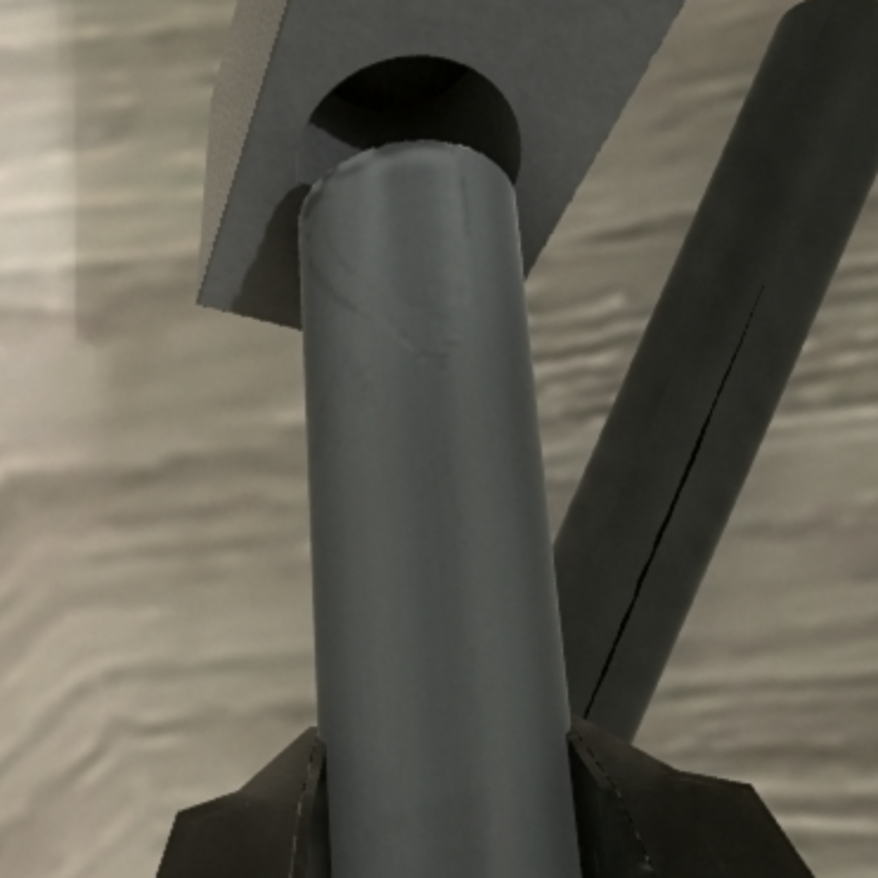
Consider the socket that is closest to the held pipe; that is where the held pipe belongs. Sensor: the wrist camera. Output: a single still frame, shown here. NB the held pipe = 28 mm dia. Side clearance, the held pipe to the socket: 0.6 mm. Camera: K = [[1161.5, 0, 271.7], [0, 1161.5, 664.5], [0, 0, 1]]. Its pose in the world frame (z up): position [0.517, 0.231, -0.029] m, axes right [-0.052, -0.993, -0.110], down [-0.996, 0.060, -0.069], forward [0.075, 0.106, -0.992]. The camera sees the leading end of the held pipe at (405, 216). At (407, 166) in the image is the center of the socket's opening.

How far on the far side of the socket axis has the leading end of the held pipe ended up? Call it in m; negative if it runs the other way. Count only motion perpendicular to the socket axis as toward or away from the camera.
0.0033
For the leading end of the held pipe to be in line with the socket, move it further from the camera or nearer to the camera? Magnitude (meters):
Nearer, 0.0033 m
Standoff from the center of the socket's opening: 0.0058 m
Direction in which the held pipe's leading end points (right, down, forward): [-0.03, -0.95, 0.30]
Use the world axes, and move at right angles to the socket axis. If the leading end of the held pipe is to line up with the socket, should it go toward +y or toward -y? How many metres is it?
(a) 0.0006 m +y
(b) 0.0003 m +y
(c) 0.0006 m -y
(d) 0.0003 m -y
c
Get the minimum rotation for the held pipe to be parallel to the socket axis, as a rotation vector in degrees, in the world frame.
[0, 17, 0]
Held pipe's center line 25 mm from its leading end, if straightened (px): (417, 345)
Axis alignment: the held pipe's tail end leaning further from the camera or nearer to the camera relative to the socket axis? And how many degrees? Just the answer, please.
Further, 17°
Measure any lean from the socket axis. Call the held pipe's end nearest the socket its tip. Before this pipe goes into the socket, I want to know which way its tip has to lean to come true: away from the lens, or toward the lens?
Away from the lens
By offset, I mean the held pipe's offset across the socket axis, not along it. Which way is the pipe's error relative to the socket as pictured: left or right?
Left
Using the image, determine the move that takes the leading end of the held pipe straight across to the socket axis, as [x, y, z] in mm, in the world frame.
[1.7, -0.6, 2.9]
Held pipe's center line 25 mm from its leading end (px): (417, 386)
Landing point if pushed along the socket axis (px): (403, 190)
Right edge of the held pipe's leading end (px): (515, 201)
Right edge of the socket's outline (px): (521, 149)
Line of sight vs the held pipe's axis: 52°
